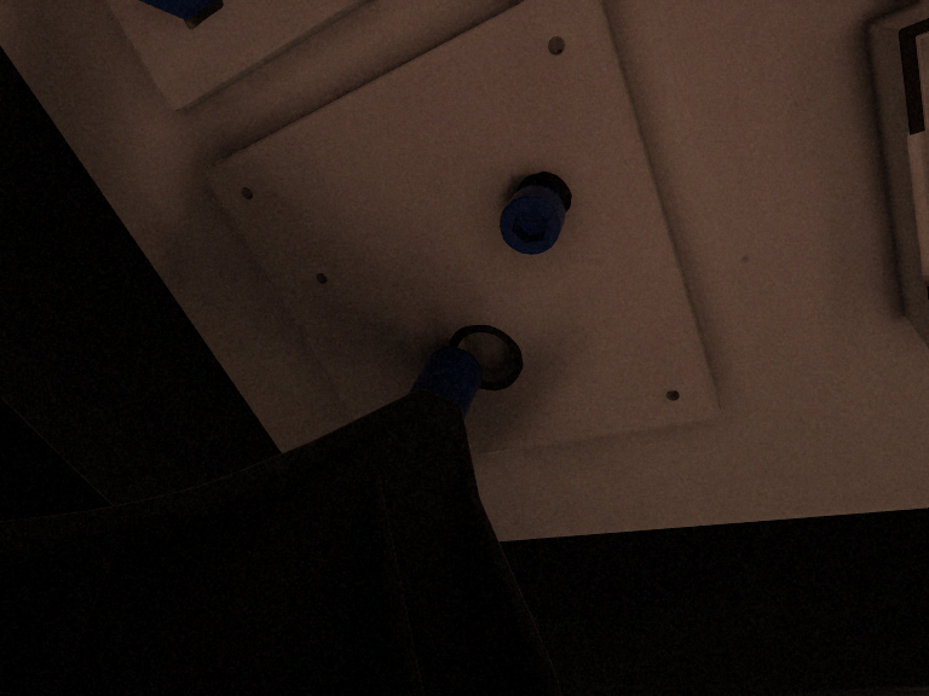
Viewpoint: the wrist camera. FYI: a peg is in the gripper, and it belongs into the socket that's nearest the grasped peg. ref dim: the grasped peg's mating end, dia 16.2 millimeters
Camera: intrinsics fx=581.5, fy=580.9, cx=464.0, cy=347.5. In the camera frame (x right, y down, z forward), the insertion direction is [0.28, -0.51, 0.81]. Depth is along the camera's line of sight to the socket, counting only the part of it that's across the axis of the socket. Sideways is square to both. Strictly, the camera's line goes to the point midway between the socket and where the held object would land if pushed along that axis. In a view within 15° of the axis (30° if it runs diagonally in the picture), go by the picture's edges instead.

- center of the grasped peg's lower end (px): (455, 370)
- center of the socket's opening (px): (485, 358)
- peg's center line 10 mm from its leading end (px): (444, 390)
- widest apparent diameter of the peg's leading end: 57 px
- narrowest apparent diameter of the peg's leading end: 45 px
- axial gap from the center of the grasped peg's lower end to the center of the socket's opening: 0.0049 m
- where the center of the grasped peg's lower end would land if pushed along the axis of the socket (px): (460, 361)
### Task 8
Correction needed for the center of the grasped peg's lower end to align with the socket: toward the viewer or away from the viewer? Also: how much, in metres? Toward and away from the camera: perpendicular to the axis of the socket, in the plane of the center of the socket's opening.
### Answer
toward, 0.0049 m
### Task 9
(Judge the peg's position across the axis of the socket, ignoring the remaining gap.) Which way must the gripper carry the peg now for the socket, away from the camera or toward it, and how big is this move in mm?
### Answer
Toward the camera, 4.9 mm.
